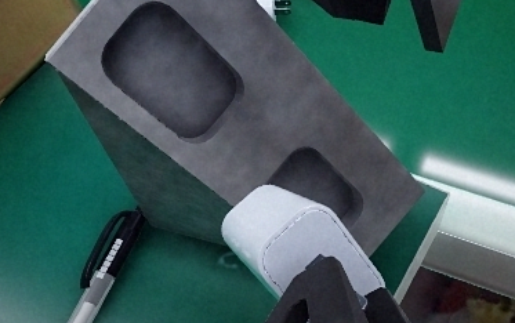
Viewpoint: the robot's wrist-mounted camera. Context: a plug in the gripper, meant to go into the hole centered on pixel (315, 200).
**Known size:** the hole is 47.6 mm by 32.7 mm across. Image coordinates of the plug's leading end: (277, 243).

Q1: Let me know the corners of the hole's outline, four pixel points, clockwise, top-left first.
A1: (304, 137), (371, 203), (325, 257), (252, 198)
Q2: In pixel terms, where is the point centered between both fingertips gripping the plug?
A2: (342, 283)
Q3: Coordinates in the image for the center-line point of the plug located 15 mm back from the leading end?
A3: (292, 253)
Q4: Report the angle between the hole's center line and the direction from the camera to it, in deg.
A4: 31
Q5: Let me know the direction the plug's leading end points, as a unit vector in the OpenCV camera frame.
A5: [-0.40, -0.22, 0.89]
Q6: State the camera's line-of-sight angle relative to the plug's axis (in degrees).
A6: 24
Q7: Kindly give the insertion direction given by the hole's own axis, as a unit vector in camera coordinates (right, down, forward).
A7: [-0.42, -0.37, 0.83]
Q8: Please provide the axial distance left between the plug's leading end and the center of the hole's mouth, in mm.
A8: 34.0
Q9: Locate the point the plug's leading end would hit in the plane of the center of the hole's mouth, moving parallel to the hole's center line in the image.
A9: (248, 212)
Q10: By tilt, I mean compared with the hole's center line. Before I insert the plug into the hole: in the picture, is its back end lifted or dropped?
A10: Lifted
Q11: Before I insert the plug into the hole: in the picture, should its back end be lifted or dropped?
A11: Dropped
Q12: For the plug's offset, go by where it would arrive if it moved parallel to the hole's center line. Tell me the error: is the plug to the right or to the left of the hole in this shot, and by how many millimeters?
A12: To the left, 30.6 millimeters
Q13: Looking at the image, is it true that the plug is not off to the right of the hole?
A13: Yes
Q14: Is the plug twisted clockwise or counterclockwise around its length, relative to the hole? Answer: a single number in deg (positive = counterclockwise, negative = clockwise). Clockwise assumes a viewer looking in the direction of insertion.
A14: -11
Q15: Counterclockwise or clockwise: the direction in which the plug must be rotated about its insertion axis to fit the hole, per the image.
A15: counterclockwise
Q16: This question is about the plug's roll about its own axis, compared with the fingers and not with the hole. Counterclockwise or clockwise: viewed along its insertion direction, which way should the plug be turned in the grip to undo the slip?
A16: It should be turned counterclockwise in the grip.
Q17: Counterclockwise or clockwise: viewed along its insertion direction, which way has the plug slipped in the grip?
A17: It has slipped clockwise in the grip.
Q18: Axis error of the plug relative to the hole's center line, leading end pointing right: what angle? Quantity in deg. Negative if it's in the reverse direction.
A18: 1
